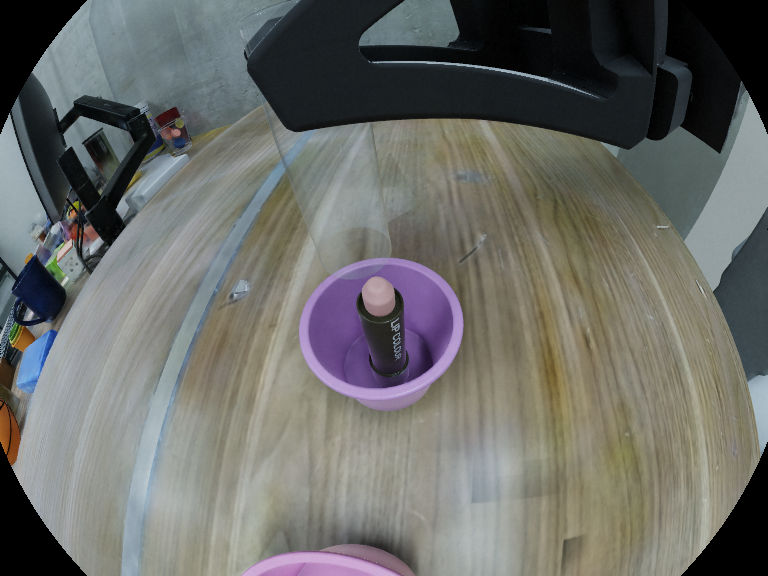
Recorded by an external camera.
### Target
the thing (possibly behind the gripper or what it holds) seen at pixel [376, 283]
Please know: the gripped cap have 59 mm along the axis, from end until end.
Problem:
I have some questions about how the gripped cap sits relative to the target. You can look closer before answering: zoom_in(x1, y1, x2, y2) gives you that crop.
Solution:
zoom_in(240, 130, 430, 320)
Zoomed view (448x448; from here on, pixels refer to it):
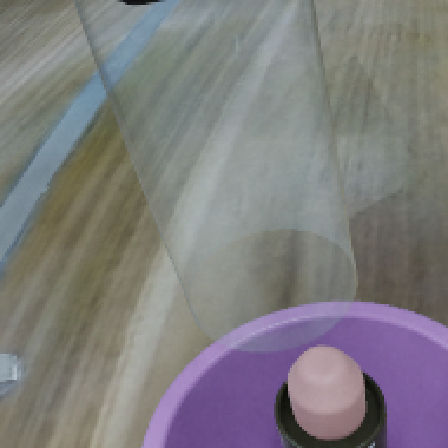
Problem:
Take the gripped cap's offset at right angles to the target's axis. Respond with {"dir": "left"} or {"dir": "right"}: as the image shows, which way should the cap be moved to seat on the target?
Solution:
{"dir": "right"}
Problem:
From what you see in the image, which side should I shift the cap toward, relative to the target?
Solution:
The right
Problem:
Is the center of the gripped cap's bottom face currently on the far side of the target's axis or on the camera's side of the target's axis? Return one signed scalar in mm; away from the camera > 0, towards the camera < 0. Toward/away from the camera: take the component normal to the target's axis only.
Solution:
+2.0
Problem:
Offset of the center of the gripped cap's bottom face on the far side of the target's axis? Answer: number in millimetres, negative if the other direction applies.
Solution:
+2.0
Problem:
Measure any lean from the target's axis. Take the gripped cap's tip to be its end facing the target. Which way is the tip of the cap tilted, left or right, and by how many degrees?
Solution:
Right, 2 degrees
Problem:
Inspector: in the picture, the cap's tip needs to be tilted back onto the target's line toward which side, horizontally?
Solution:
Left
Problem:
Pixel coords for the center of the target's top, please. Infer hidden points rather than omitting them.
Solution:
(321, 361)
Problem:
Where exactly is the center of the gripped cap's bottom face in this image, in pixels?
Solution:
(271, 285)
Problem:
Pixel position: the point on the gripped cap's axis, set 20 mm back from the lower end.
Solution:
(229, 135)
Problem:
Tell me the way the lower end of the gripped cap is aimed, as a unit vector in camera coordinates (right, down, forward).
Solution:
[0.13, 0.61, 0.78]
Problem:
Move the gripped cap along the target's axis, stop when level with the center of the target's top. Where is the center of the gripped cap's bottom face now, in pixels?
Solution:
(287, 356)
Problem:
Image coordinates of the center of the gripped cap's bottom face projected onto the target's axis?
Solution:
(309, 290)
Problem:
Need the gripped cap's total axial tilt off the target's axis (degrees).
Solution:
2
